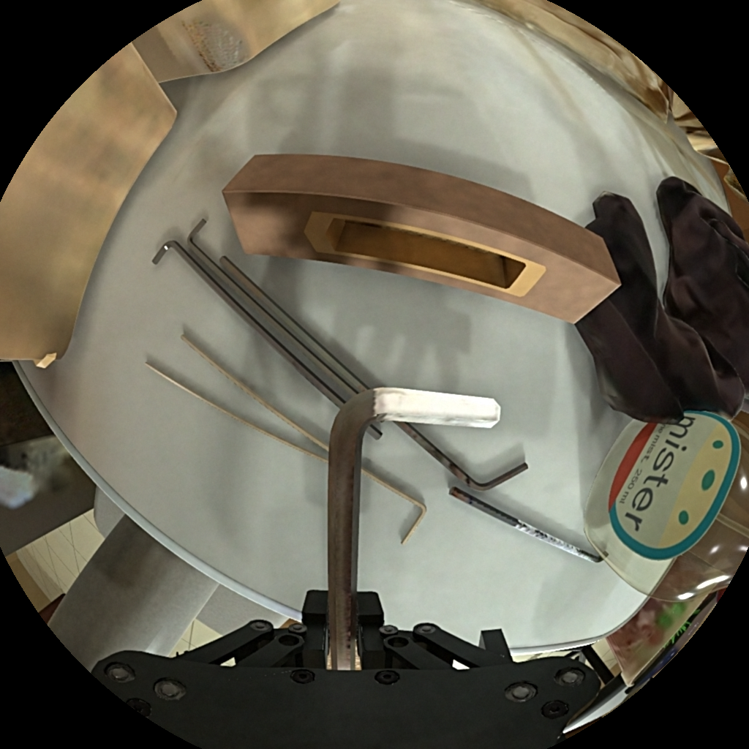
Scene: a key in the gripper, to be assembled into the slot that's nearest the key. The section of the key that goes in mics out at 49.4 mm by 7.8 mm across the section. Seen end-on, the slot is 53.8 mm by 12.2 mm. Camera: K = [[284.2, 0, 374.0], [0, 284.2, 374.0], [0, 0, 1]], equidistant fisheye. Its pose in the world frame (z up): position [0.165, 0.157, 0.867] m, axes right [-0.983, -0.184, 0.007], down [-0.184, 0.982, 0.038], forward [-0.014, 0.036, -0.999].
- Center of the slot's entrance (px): (426, 251)
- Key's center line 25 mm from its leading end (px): (417, 476)
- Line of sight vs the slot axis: 44°
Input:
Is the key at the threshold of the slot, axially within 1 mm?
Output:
No
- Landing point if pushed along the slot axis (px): (430, 304)
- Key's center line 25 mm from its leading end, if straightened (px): (409, 478)
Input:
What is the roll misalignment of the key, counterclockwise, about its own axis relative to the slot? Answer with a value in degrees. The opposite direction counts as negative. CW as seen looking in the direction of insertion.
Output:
-5
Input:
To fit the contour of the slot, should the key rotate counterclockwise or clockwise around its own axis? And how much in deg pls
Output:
5° counterclockwise
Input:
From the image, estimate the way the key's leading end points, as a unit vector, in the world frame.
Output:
[0.14, -0.98, -0.14]
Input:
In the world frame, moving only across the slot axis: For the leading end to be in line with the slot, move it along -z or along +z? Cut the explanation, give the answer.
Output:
+z
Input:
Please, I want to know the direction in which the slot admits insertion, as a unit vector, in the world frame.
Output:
[0.00, -0.92, -0.38]
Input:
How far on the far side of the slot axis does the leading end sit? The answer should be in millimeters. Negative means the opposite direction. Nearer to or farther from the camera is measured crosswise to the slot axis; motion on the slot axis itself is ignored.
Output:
23.5
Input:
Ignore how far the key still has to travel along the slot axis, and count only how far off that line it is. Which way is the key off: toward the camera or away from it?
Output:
Away from the camera, 23.5 mm.
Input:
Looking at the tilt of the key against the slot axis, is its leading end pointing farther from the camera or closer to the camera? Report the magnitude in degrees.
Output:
15° closer
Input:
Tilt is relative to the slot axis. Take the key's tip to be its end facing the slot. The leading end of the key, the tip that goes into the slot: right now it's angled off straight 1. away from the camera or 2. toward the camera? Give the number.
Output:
2
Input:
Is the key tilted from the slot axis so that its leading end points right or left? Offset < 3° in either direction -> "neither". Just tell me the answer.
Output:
Left
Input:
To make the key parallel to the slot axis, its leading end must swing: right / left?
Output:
Right
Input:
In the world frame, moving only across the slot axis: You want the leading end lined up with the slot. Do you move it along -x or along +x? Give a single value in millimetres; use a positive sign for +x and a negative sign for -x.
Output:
6.7
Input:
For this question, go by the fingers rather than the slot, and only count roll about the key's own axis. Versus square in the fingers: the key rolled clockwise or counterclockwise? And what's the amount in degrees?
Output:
3° clockwise
